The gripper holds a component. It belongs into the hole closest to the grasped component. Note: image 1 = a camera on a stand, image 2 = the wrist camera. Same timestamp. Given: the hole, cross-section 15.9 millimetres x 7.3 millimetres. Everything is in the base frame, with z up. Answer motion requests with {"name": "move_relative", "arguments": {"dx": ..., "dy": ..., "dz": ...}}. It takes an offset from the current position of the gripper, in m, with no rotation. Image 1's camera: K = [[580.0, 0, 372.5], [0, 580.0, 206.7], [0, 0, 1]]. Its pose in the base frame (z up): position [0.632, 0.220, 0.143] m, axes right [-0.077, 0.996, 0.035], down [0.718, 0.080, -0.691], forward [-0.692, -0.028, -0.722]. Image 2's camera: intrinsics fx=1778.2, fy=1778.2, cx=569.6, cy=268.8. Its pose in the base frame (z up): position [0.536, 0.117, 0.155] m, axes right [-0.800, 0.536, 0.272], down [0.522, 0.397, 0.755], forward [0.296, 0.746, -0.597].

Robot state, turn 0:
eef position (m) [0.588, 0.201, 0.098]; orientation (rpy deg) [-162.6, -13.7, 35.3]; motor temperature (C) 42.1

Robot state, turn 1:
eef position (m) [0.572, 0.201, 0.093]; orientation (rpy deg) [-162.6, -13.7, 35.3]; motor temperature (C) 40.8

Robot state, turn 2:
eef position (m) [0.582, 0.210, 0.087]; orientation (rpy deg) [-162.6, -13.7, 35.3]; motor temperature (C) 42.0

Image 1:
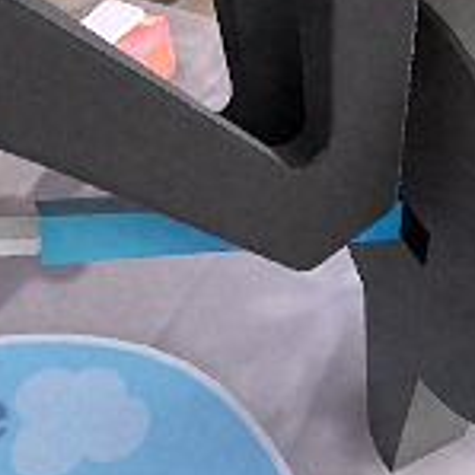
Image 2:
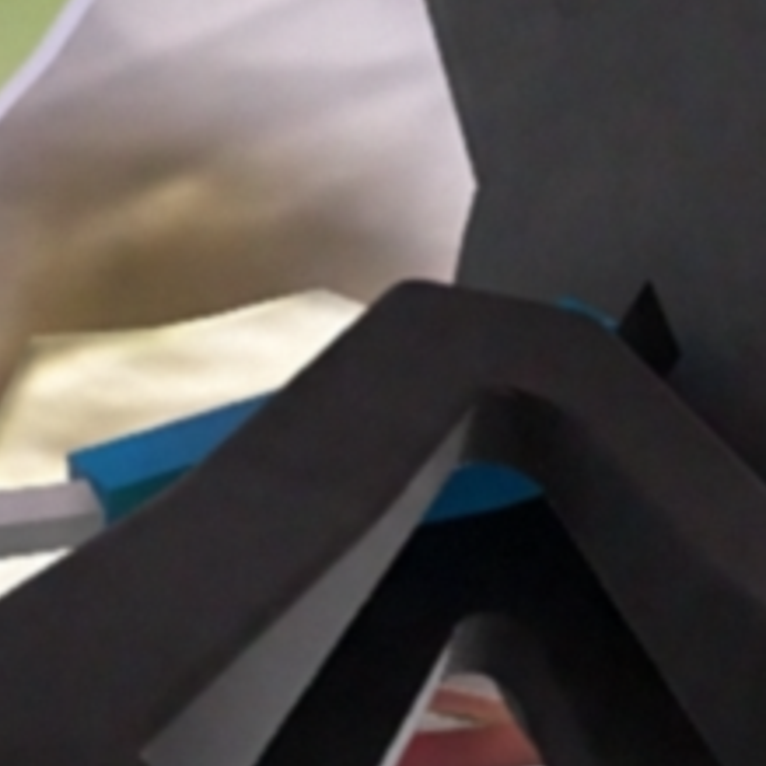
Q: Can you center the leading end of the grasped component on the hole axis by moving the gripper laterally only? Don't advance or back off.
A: {"name": "move_relative", "arguments": {"dx": 0.001, "dy": 0.001, "dz": -0.002}}
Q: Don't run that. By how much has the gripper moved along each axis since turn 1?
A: [0.010, 0.009, -0.006]
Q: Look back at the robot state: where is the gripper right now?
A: [0.582, 0.210, 0.087]
